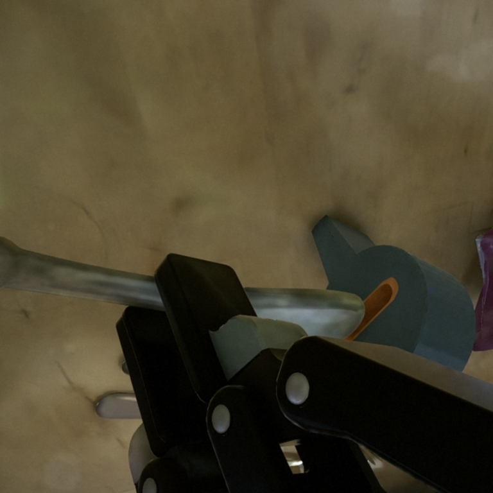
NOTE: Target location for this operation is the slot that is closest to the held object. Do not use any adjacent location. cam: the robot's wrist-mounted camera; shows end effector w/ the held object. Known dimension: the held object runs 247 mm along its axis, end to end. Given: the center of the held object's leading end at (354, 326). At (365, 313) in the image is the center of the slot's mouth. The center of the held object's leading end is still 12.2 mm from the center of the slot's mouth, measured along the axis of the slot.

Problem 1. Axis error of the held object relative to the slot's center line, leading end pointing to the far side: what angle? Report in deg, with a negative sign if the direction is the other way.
+10

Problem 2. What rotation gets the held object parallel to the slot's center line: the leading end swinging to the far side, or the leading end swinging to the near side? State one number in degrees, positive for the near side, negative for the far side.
+10

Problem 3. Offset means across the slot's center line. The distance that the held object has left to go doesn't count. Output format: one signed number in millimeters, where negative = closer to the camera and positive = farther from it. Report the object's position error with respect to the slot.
-9.9

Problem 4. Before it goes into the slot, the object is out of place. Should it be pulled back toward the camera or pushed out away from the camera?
Pushed out
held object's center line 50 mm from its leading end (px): (245, 308)
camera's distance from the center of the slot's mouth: 20.6 cm
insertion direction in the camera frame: [0.80, 0.34, 0.49]
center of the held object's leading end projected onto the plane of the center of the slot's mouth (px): (377, 335)
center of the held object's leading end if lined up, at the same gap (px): (341, 304)
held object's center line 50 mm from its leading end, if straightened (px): (237, 282)
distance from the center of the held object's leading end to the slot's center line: 11.5 mm
